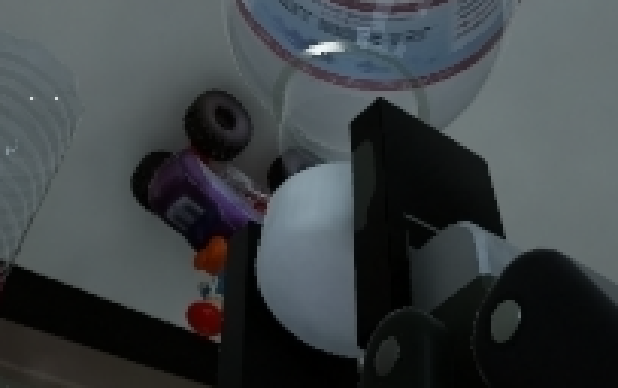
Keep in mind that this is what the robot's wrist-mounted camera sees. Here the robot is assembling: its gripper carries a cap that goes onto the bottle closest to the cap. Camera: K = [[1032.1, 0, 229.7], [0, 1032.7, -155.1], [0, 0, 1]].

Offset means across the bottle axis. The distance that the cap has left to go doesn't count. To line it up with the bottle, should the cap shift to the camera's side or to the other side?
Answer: the camera's side
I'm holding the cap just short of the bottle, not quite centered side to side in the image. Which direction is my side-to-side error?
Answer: Rightward.
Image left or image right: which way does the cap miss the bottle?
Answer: Image right
